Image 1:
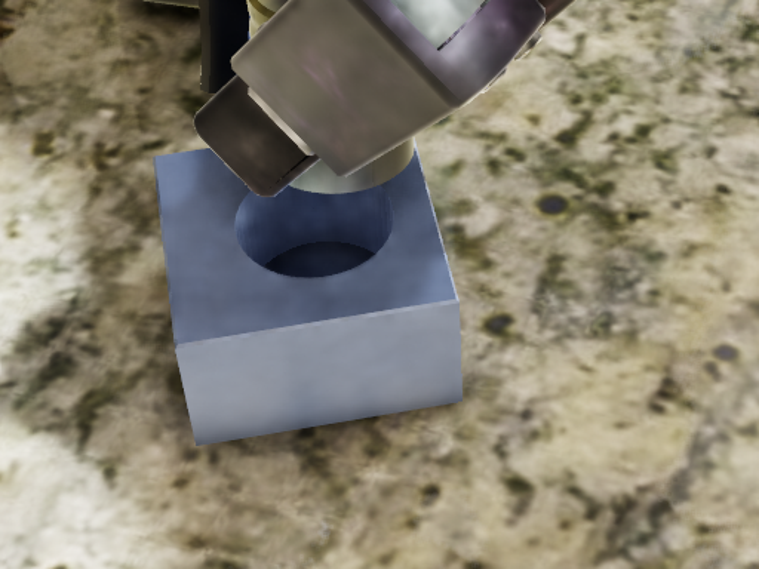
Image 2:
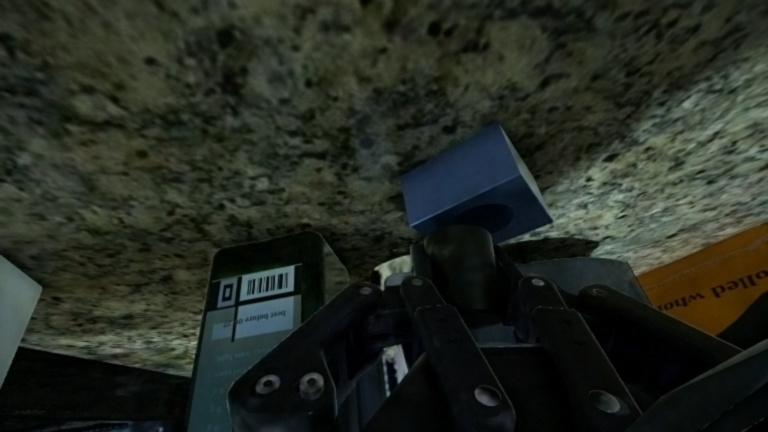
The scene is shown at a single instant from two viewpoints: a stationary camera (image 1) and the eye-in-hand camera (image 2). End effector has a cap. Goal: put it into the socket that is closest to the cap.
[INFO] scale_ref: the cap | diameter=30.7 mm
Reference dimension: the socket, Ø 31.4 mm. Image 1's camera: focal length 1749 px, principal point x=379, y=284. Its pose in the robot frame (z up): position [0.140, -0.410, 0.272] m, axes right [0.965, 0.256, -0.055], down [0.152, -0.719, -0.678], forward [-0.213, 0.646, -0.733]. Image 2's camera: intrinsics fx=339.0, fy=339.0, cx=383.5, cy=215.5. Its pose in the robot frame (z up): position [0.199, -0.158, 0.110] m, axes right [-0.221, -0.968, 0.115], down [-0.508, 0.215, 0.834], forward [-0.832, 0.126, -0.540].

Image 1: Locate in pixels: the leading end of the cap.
x=336, y=147

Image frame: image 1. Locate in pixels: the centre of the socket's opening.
x=314, y=219

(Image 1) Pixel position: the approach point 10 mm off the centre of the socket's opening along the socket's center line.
x=310, y=182

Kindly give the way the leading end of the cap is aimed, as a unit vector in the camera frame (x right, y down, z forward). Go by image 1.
[0.02, 0.77, 0.64]

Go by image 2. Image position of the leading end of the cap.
x=457, y=241

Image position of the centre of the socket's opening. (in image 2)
x=480, y=222

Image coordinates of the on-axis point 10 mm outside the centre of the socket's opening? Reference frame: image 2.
x=486, y=240

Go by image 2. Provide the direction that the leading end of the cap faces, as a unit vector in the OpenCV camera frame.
[0.02, -0.86, 0.52]

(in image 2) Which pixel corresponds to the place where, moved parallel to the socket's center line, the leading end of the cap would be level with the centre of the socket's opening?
x=453, y=227

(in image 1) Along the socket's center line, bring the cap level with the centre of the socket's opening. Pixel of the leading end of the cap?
x=339, y=175

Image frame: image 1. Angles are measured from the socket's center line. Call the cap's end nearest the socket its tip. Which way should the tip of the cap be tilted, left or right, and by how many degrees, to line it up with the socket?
Right, 3 degrees

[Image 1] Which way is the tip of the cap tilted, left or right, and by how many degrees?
Left, 3 degrees

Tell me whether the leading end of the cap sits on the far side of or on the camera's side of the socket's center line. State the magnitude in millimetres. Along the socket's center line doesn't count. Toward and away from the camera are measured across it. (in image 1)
Far side, 12 mm

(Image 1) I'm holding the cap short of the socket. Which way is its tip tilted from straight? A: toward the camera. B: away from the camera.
A

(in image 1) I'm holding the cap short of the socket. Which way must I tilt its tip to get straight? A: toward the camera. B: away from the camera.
B

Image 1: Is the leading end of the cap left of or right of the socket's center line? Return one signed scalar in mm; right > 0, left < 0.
+6

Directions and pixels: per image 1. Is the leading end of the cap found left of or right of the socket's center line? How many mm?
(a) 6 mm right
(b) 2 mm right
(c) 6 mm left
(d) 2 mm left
a
